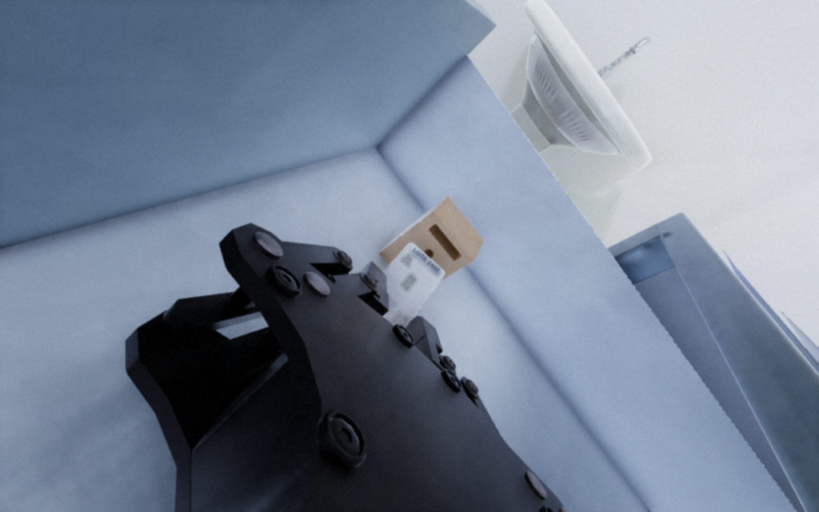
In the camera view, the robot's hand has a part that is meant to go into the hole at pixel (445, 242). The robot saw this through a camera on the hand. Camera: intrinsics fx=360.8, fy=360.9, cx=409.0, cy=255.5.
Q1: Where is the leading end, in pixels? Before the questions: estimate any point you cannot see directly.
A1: (426, 258)
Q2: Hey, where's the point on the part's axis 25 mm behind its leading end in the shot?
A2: (393, 300)
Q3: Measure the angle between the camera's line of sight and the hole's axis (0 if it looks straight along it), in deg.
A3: 29.2 degrees
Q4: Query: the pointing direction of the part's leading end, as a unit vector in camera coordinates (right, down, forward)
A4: [0.55, -0.64, 0.55]
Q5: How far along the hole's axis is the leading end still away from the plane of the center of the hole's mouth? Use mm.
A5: 28.1 mm
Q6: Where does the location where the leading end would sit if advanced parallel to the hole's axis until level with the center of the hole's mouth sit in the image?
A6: (445, 232)
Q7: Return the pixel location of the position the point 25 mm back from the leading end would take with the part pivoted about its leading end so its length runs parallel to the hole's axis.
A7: (405, 288)
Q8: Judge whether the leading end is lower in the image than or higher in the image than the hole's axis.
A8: higher
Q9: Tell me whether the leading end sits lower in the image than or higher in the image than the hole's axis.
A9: higher
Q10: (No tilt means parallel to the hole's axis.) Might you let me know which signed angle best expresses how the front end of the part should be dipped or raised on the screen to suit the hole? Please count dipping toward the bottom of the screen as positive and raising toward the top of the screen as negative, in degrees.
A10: +17.9°
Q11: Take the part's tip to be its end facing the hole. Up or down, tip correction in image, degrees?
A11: Down 17.9°
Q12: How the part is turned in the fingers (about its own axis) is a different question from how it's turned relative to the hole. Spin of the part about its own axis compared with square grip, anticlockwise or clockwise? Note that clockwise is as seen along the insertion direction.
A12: anticlockwise
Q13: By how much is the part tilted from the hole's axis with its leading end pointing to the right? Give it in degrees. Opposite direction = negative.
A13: +13.3
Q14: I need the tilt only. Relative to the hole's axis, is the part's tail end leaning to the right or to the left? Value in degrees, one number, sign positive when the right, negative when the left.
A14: -13.3
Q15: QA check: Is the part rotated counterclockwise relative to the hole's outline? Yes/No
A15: Yes
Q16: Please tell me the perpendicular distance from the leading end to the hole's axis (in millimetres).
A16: 5.2 mm
